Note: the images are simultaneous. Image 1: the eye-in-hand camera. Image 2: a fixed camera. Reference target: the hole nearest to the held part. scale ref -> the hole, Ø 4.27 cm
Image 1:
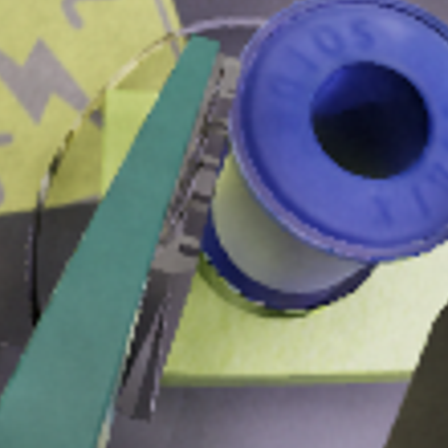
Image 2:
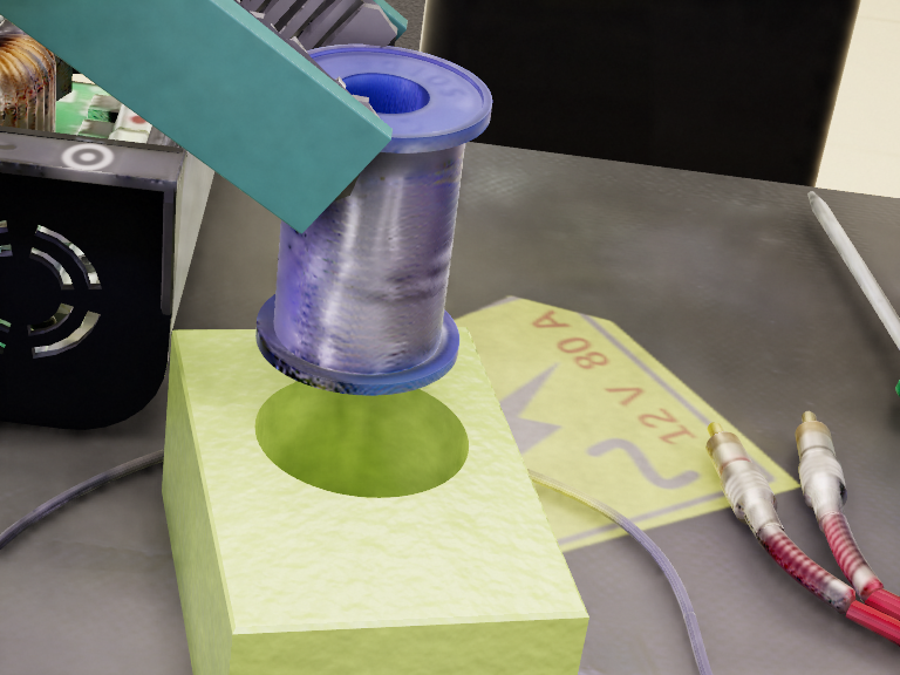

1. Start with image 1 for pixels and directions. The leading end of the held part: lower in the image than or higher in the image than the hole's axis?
lower
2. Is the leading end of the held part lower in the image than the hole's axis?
yes
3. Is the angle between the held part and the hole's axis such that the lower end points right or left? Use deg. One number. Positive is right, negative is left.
+1
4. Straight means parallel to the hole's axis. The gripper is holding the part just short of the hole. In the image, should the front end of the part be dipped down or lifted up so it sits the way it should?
down
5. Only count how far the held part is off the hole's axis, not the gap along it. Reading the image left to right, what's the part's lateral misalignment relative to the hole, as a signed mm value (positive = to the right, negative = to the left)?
-1.7 mm
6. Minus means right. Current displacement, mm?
1.7 mm
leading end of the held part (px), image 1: (292, 212)
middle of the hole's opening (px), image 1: (279, 224)
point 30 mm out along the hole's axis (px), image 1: (312, 185)
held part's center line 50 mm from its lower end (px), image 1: (366, 128)
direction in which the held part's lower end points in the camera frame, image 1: [-0.18, 0.33, 0.93]
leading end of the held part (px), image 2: (358, 339)
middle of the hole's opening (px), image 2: (363, 433)
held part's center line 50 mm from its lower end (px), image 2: (378, 104)
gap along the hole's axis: 20.8 mm
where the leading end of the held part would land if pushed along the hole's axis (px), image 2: (347, 428)
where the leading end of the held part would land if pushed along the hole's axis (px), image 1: (272, 236)
